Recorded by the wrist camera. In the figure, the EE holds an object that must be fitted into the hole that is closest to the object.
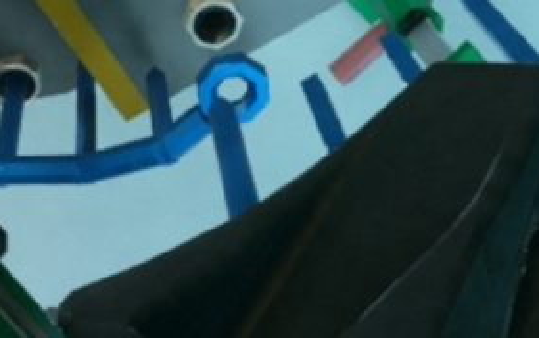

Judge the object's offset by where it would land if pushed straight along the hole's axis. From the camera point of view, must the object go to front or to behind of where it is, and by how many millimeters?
To behind, 4 mm
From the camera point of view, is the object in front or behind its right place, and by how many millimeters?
In front, 4 mm
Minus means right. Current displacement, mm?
3 mm
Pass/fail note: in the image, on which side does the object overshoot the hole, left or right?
Left
